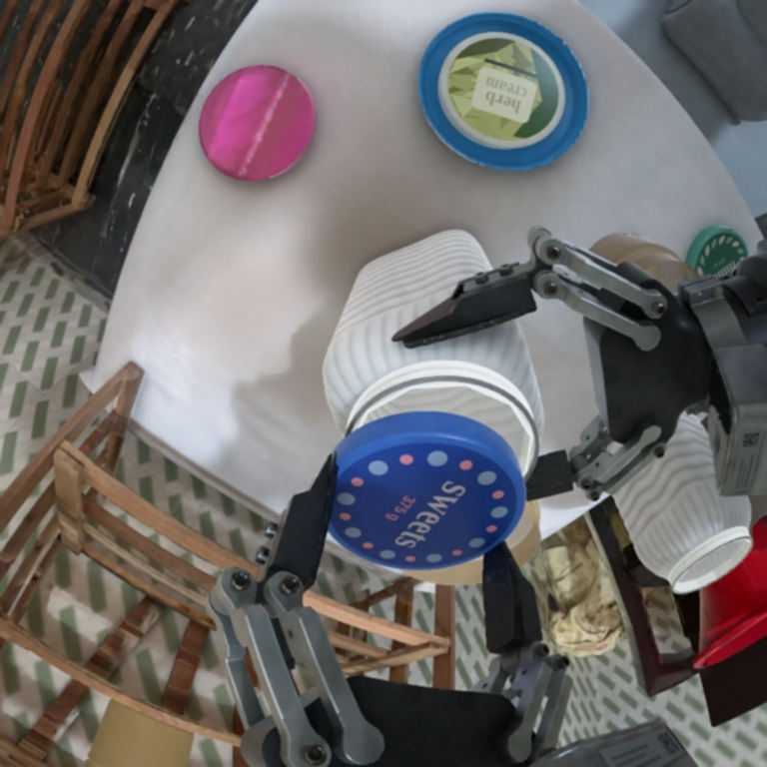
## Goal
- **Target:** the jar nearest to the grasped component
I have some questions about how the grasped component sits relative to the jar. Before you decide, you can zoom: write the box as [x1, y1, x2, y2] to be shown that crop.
[220, 210, 660, 650]
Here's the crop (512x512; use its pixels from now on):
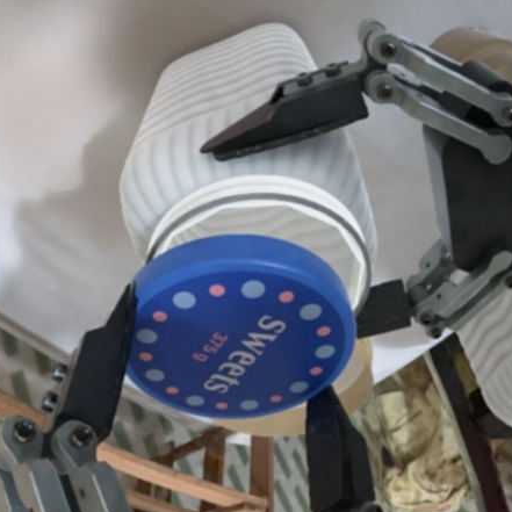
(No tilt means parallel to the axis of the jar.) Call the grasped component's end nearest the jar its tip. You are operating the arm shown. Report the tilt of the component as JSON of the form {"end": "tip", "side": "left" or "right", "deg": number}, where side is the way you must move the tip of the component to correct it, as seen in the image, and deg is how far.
{"end": "tip", "side": "right", "deg": 2}
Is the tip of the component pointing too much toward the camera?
No
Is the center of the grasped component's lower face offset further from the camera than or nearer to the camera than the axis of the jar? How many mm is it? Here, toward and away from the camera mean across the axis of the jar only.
further, 12.4 mm
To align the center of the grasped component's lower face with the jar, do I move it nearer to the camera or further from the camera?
nearer
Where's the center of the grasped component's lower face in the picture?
[234, 330]
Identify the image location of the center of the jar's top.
[257, 292]
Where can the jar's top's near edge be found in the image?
[257, 193]
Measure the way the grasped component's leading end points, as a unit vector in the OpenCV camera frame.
[0.05, -0.50, 0.86]
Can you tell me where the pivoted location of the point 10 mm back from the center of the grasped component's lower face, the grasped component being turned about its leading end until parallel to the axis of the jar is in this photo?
[234, 351]
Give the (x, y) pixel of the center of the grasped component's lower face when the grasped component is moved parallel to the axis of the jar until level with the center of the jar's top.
[235, 315]
